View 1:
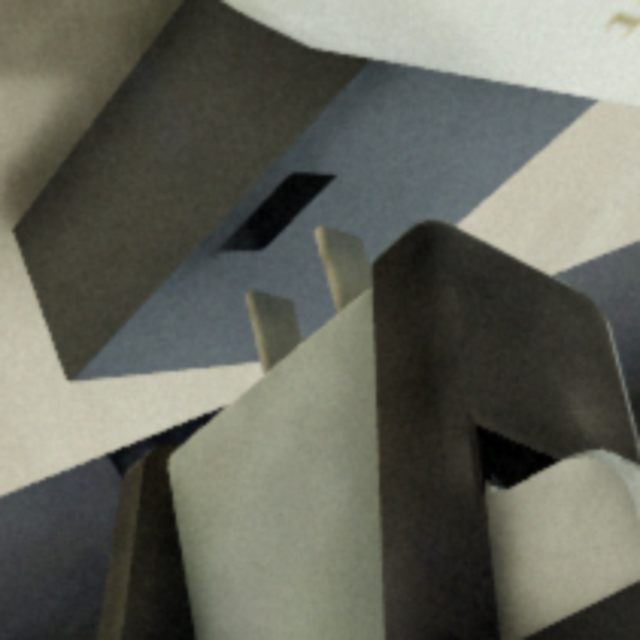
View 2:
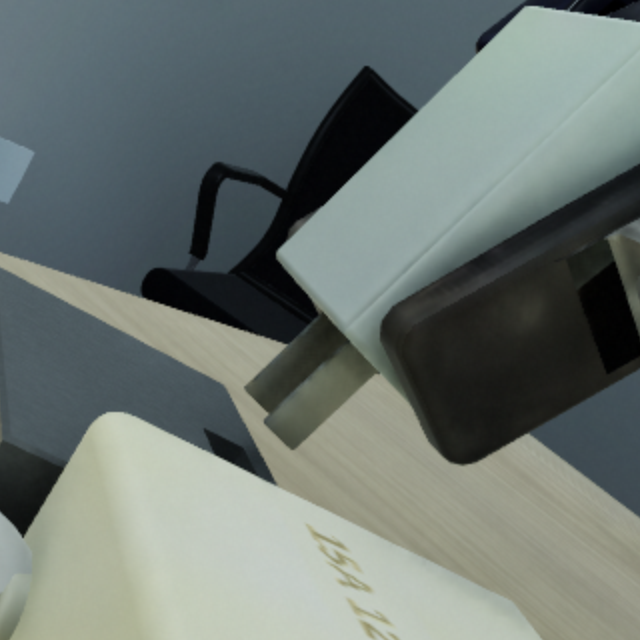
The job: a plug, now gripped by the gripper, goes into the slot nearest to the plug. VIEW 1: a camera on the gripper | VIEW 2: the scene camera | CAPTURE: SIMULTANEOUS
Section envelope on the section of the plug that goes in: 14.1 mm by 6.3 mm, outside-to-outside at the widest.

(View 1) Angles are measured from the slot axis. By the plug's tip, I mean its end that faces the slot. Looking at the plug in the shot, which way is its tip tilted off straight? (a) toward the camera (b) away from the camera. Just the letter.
b
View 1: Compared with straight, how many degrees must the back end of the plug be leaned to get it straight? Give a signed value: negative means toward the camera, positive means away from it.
+11°
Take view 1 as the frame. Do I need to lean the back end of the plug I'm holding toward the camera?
No.
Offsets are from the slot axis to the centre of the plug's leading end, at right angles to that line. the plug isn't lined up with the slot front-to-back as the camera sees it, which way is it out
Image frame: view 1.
forward, toward the camera
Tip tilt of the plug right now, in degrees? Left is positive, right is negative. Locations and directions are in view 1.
-10°
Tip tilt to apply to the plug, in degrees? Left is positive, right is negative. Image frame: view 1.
+10°
